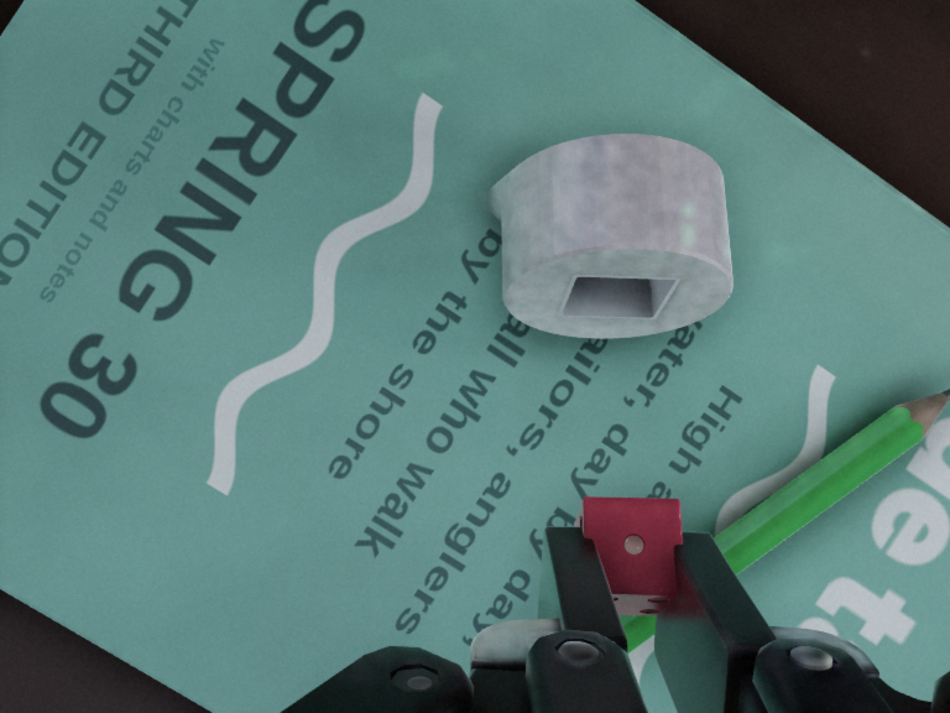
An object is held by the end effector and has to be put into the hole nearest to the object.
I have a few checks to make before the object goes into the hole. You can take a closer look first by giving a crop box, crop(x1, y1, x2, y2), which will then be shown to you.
crop(270, 150, 820, 700)
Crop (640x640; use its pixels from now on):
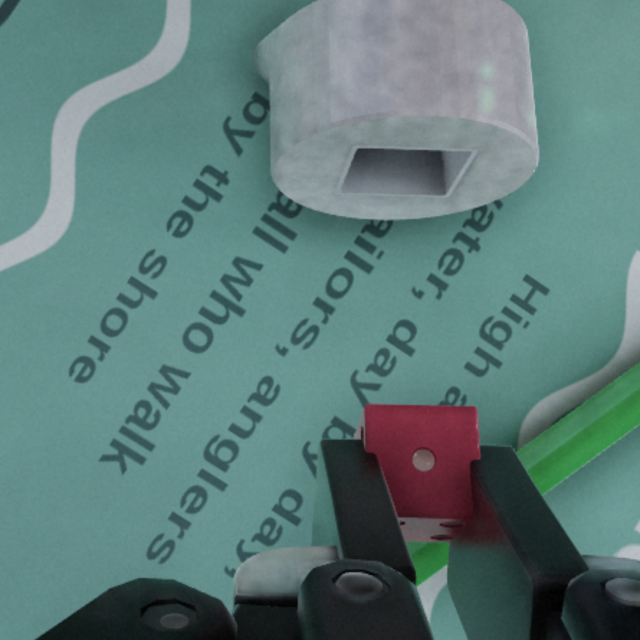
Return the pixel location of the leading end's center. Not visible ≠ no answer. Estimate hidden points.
(412, 421)
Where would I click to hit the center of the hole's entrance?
(403, 172)
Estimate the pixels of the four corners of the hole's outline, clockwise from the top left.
(357, 147), (472, 151), (445, 195), (339, 192)
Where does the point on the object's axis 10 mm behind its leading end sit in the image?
(416, 494)
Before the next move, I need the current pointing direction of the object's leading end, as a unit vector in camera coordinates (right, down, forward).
[0.02, -0.90, 0.43]
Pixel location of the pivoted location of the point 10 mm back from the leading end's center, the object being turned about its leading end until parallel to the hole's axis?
(416, 495)
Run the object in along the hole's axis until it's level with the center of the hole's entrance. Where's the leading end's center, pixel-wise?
(400, 187)
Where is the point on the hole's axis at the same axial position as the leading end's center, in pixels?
(415, 412)
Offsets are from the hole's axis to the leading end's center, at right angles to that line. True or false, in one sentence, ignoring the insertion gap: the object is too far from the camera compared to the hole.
True, it is too far from the camera.
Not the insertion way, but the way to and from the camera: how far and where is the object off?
5.4 mm too far from the camera
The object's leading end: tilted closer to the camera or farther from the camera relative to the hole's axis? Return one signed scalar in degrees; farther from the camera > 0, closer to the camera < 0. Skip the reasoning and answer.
6
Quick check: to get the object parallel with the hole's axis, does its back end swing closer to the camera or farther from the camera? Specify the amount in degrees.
6° farther
